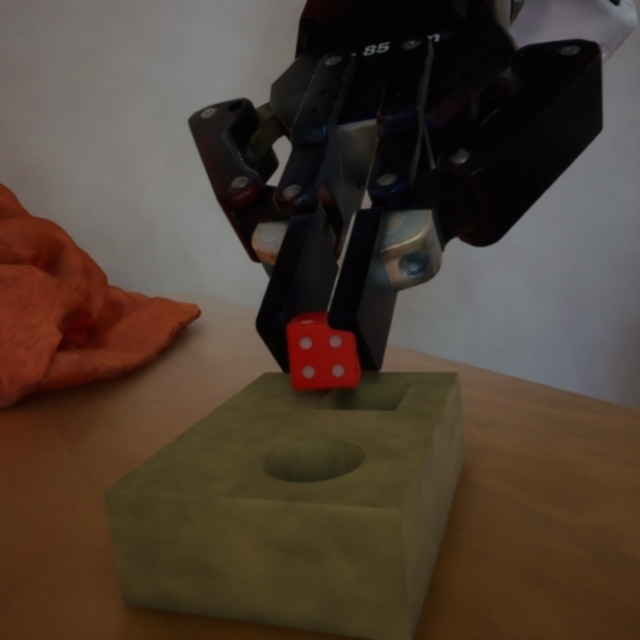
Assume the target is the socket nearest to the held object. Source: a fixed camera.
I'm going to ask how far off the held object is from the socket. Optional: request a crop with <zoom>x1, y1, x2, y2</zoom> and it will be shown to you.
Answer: <zoom>190, 230, 470, 510</zoom>
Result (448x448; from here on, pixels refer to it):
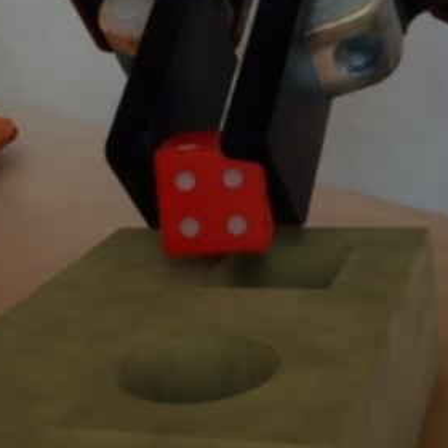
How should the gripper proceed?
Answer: Turn the held object 12° clockwise, as seen from its upper end. Shift the held object 8.0 mm right and 5.4 mm closer to the camera. Then push it straight in.
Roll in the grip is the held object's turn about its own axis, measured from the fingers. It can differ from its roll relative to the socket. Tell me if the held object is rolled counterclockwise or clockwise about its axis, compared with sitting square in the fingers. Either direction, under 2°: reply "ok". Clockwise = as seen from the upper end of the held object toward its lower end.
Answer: counterclockwise
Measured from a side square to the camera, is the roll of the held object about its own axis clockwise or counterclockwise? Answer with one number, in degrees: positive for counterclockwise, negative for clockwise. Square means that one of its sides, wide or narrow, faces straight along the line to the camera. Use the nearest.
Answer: -8
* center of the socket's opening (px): (278, 265)
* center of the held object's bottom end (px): (221, 239)
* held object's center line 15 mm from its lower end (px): (213, 142)
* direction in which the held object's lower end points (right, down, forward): [0.09, 0.98, 0.19]
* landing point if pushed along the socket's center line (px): (223, 259)
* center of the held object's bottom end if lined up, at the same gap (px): (276, 245)
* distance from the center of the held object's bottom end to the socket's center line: 9.7 mm
